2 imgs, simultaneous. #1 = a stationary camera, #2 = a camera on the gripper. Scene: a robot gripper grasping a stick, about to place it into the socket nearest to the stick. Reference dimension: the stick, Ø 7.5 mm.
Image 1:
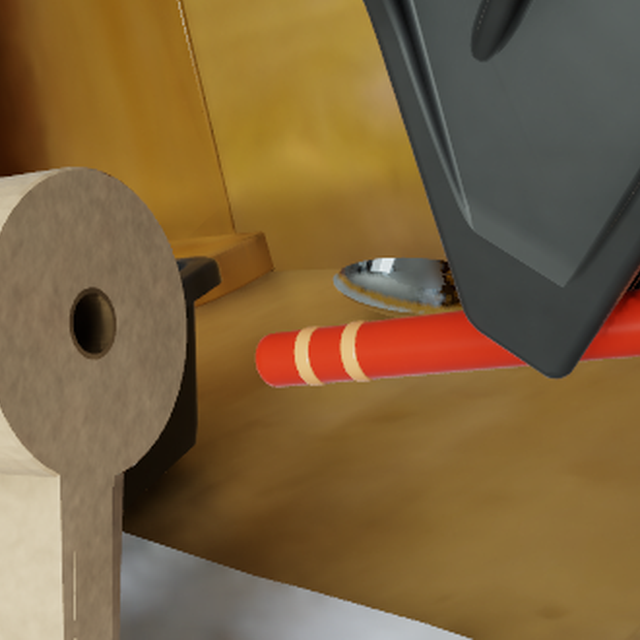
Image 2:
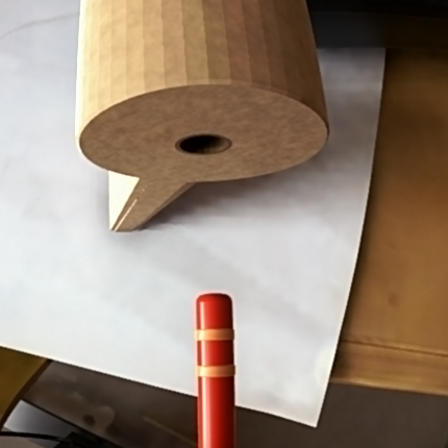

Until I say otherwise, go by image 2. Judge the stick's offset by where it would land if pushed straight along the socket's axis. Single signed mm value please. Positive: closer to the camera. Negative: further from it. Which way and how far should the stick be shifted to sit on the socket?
6.5

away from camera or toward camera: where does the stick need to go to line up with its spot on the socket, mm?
toward camera, 6.5 mm

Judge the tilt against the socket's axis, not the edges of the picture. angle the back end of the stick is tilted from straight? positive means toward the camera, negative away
+4.3°

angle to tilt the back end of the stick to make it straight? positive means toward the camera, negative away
-4.3°
